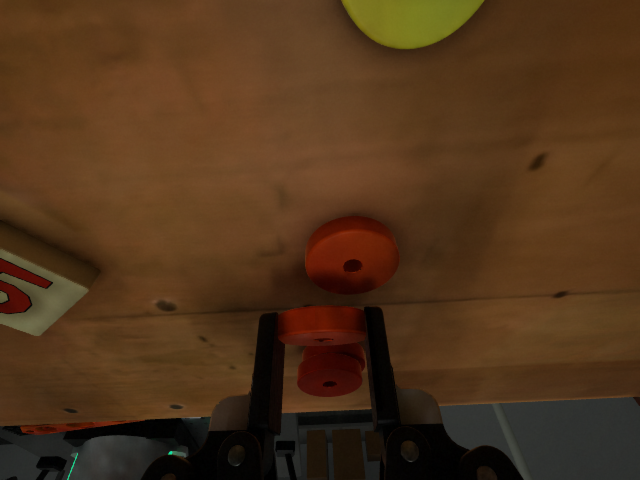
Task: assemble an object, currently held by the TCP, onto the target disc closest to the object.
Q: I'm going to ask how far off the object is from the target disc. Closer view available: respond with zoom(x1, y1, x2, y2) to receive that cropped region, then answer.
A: zoom(170, 130, 410, 370)
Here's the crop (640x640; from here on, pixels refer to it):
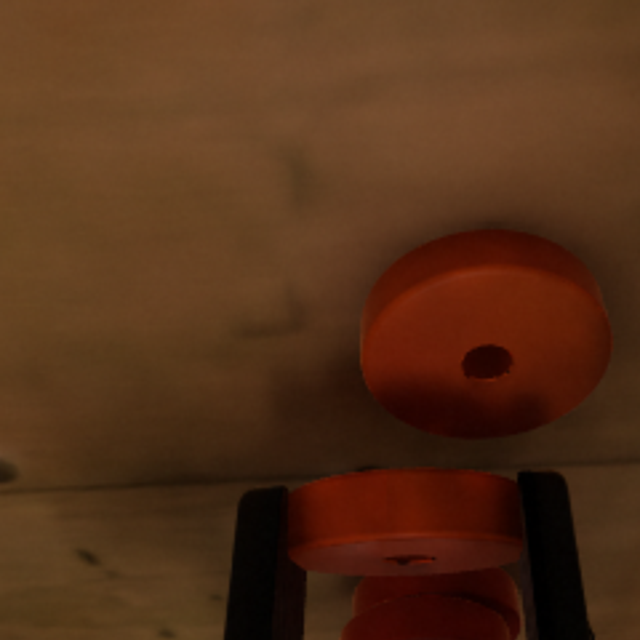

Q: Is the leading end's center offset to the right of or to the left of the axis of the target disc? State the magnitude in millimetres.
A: 13.7 mm left

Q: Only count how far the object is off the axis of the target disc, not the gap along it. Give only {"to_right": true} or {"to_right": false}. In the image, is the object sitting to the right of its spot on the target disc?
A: {"to_right": false}

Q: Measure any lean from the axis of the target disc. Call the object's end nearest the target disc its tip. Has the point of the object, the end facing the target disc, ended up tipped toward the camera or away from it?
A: Toward the camera

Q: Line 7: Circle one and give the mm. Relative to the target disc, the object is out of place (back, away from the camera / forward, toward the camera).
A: Back, away from the camera, 14.0 mm

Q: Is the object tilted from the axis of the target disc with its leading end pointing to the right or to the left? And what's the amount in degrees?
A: 1.6° right

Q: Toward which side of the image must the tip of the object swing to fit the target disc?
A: Left
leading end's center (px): x=406, y=496
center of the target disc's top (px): x=486, y=363
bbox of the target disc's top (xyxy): [360, 268, 613, 441]
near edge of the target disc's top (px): x=483, y=268
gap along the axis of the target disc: 12.6 mm
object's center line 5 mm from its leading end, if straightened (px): x=407, y=525
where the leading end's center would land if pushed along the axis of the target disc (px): x=403, y=429
